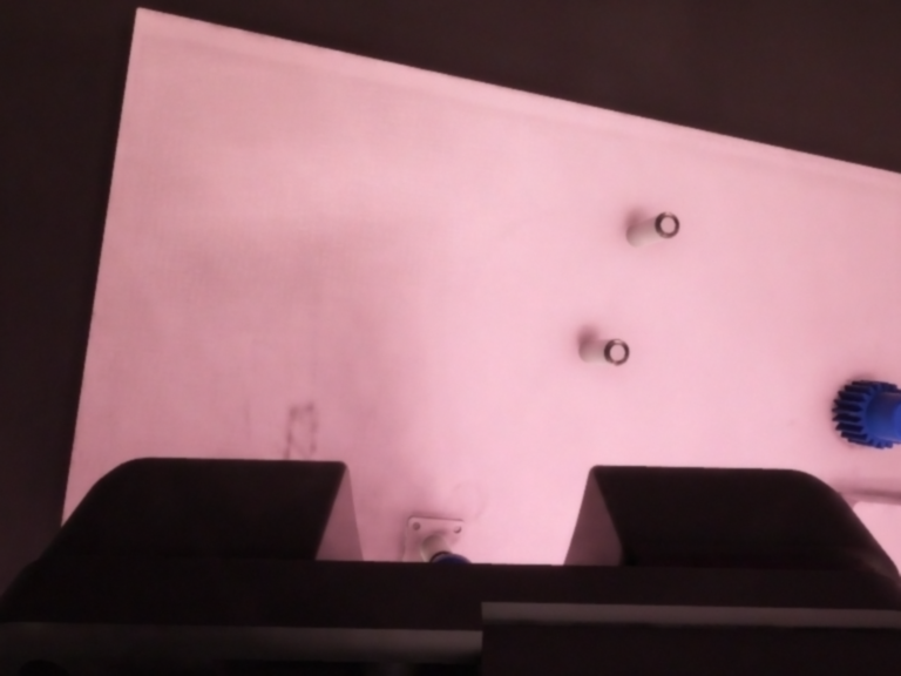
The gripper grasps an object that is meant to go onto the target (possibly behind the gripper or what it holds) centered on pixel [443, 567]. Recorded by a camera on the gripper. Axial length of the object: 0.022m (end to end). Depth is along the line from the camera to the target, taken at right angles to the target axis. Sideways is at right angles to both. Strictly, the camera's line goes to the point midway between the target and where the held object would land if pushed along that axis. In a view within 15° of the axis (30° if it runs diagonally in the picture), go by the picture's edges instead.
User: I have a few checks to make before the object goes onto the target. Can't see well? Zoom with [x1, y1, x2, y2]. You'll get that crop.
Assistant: [390, 540, 510, 660]
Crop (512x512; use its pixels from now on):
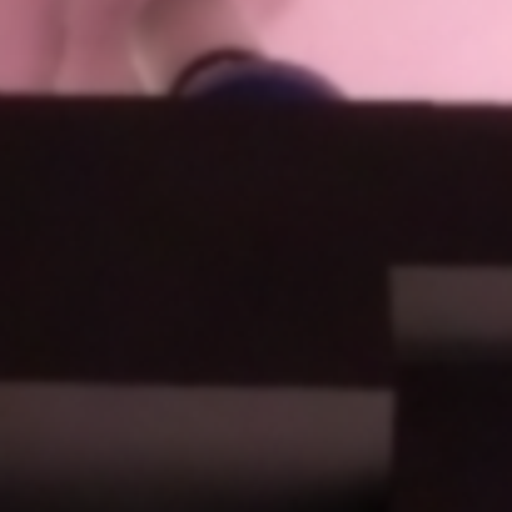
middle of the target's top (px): (229, 116)
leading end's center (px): (262, 177)
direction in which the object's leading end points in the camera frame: [0.00, 0.06, 1.00]
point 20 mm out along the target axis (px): (294, 243)
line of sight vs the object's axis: 17.7°
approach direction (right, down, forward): [-0.19, 0.00, 0.98]
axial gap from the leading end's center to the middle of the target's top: 10 mm
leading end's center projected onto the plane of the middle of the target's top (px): (233, 120)

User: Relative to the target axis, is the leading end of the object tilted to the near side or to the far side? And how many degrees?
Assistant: 8.0° to the far side

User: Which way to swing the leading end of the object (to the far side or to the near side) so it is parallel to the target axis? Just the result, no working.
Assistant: near side

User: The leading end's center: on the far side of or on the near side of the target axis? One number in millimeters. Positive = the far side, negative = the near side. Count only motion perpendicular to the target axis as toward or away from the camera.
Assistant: 0
